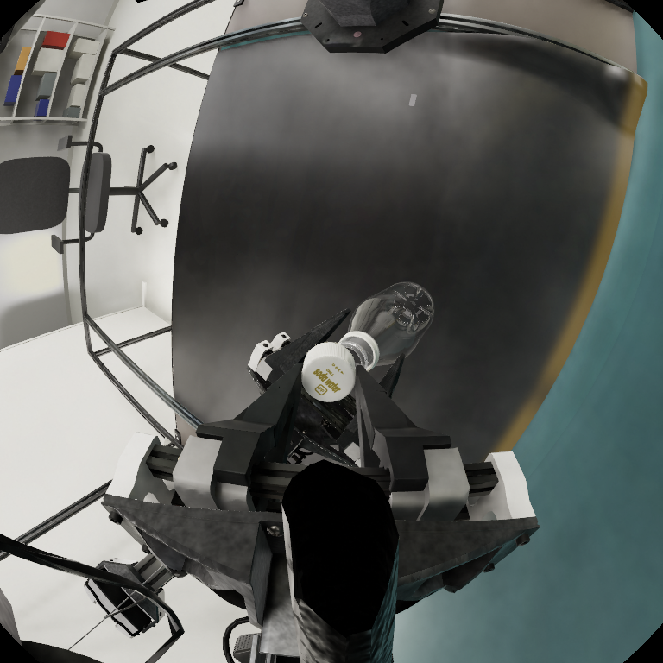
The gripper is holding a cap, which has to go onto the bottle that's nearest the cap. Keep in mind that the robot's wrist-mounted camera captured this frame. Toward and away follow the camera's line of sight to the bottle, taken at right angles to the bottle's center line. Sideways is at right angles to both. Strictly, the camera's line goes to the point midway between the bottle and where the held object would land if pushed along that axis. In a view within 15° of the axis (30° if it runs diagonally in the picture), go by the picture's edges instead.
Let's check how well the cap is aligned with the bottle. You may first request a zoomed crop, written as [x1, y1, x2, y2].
[270, 290, 380, 400]
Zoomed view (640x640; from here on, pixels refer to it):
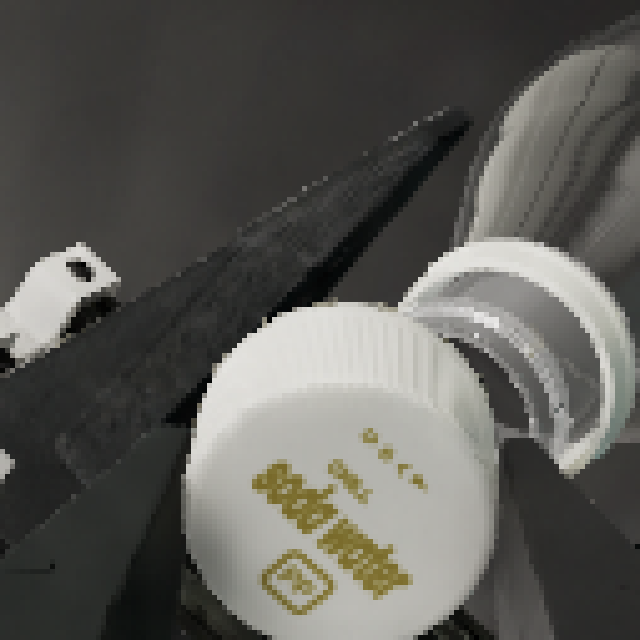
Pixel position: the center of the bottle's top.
(443, 423)
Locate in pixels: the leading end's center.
(345, 439)
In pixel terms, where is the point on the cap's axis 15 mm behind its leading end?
(341, 508)
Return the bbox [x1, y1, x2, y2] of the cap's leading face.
[195, 300, 494, 569]
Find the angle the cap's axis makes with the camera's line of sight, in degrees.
26°
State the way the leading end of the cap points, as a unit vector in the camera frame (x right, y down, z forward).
[0.02, -0.33, 0.94]
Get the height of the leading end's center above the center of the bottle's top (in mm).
24.8 mm
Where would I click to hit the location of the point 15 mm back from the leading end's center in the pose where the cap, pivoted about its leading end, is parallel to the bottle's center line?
(272, 496)
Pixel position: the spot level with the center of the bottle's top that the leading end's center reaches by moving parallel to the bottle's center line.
(446, 360)
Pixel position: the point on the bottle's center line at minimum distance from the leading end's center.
(343, 508)
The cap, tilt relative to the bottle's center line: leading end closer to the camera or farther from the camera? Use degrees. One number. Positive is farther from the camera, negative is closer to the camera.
18
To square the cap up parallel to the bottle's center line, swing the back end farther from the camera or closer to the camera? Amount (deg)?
Farther, 18°
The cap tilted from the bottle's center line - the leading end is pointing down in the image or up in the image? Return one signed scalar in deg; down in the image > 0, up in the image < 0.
-19
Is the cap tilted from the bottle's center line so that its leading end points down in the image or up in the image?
Up
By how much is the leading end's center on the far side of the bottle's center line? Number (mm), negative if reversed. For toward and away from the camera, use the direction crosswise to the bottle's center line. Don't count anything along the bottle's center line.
-5.7
